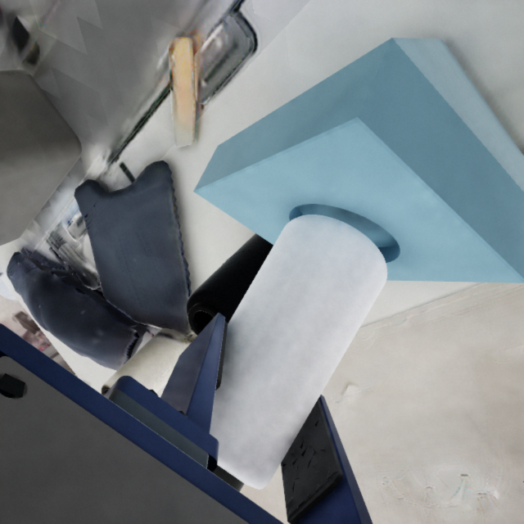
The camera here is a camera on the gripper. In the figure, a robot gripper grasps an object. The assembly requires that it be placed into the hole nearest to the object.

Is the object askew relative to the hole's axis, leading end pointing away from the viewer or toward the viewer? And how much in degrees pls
12 degrees away

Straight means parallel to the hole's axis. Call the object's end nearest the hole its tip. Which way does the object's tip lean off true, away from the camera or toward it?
Away

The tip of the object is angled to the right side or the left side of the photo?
It is angled to the right side.

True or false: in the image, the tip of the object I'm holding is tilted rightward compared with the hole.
True

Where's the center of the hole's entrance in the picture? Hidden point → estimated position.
(342,236)

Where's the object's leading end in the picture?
(335,251)

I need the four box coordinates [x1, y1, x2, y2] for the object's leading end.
[289, 212, 387, 285]

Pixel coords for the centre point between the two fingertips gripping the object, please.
(253,378)

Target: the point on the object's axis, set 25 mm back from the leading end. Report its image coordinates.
(313,290)

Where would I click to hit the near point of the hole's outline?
(352,211)

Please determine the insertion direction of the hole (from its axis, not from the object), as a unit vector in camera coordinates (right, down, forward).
[0.40, -0.88, 0.27]

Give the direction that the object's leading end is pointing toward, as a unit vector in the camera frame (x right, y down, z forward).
[0.51, -0.75, 0.43]

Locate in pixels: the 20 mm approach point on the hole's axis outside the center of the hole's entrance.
(328,271)

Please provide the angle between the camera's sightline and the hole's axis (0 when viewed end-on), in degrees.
67

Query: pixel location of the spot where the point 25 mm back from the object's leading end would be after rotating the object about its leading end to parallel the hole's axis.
(317,296)

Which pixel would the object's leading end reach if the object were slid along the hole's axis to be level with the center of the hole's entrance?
(342,235)
